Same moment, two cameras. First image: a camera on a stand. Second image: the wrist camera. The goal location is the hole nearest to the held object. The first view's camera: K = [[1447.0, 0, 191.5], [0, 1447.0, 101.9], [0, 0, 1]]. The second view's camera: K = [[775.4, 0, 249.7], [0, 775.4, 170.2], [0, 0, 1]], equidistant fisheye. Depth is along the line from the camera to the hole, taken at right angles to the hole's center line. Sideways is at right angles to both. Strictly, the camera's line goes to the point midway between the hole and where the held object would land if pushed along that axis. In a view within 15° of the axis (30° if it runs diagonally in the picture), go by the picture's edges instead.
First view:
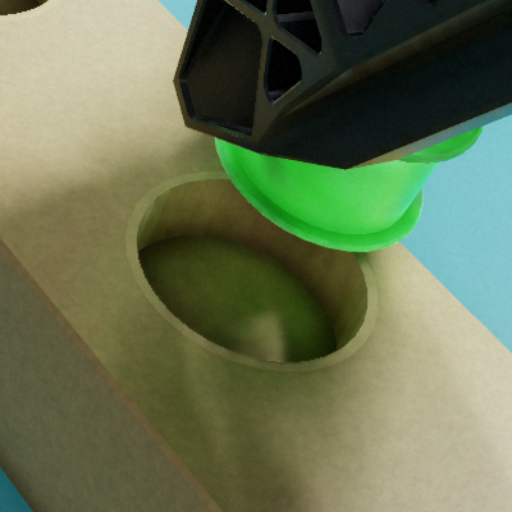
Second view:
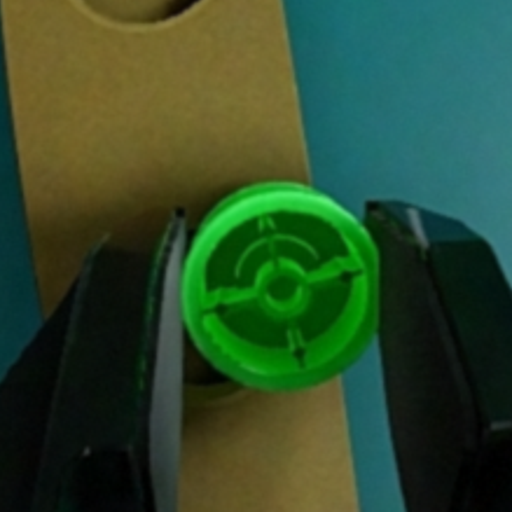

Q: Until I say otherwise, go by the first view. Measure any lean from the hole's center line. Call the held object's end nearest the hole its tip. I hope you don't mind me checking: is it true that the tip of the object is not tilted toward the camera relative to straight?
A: Yes

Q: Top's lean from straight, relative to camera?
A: 2.0° toward the camera.

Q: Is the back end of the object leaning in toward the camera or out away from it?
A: toward

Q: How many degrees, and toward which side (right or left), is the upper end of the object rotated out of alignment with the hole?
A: 4.4° to the right

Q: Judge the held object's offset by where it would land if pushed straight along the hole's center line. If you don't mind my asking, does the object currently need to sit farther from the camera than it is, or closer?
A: closer

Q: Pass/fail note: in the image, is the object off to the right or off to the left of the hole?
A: Off to the right
